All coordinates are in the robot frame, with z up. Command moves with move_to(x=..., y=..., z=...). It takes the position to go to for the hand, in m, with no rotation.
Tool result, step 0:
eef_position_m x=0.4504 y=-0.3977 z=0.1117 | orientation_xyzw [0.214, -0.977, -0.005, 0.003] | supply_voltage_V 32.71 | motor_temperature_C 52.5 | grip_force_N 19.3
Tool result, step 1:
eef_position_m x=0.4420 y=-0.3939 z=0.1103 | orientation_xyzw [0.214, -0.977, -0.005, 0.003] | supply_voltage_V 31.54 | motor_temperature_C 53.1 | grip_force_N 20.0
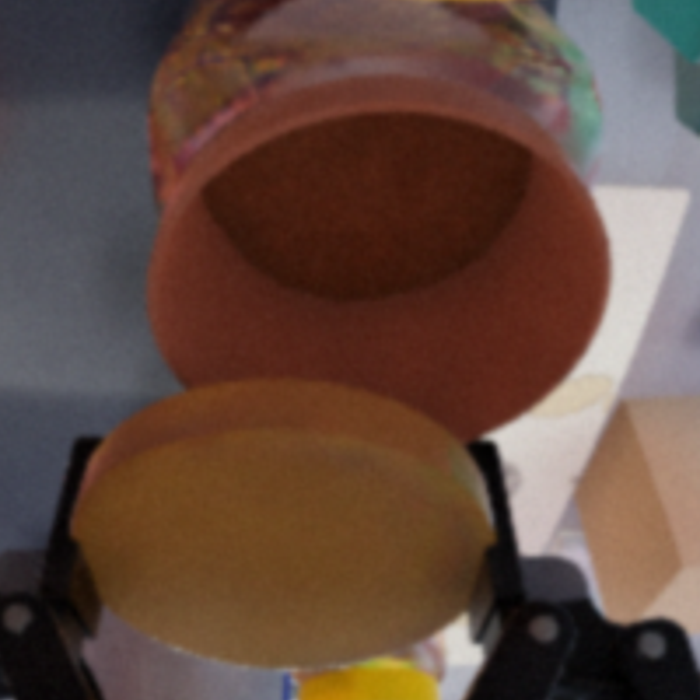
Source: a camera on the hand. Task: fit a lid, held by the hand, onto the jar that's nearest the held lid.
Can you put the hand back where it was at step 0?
move_to(x=0.4504, y=-0.3977, z=0.1117)
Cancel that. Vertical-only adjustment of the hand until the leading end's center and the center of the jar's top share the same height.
move_to(x=0.4420, y=-0.3939, z=0.1011)
